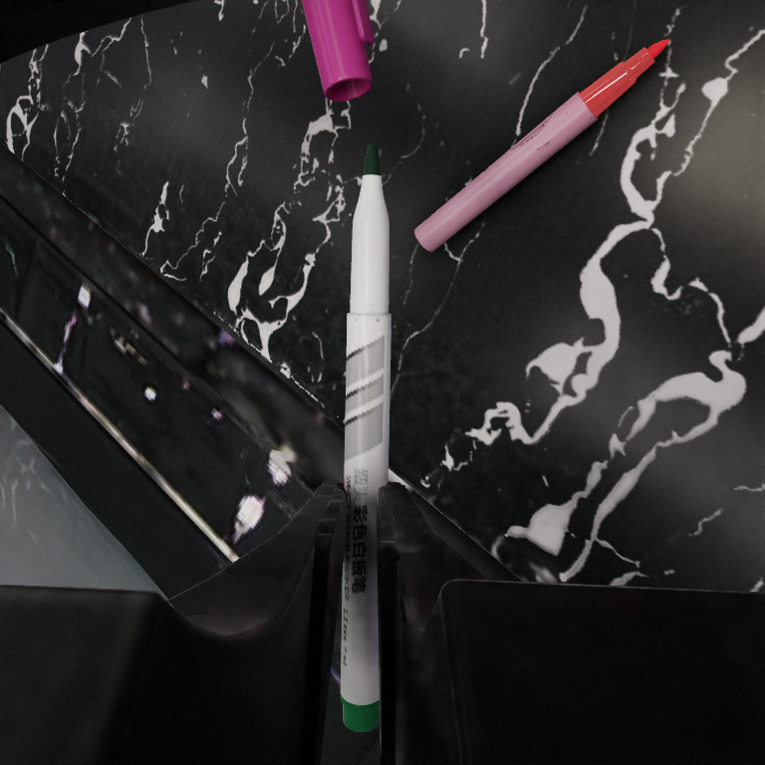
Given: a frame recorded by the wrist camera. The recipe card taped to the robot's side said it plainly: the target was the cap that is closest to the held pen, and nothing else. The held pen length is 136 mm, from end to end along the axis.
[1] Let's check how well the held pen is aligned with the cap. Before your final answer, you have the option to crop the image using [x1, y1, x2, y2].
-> [260, 60, 520, 320]
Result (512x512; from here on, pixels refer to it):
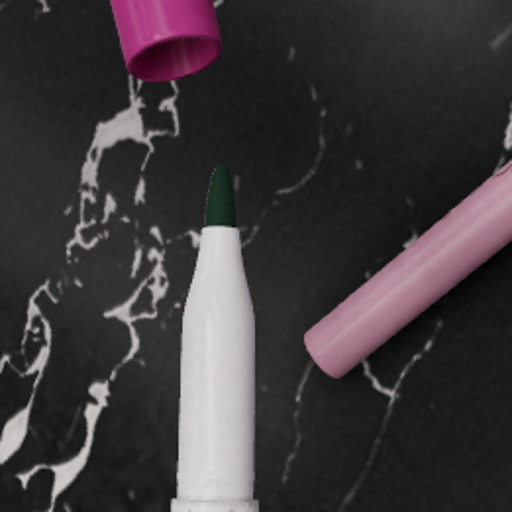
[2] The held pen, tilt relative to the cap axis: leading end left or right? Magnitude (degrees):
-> 15° right
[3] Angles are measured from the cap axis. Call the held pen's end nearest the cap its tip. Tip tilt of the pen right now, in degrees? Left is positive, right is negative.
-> -15°
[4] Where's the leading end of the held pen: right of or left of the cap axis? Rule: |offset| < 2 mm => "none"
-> Right
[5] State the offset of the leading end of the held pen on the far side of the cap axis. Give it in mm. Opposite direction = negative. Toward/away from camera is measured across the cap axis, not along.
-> -2.4
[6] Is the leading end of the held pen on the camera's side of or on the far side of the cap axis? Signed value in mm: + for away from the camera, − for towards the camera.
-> -2.4
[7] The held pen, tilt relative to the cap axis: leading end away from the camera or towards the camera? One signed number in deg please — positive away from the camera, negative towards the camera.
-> -7
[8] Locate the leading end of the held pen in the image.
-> [221, 163]
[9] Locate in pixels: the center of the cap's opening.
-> [174, 59]
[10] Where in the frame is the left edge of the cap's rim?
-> [133, 69]
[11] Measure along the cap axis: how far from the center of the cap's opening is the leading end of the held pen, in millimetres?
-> 13.1 mm
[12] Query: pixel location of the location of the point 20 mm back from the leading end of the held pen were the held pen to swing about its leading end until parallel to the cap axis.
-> [263, 344]
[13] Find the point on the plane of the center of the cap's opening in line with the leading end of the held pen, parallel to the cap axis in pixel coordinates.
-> [194, 44]
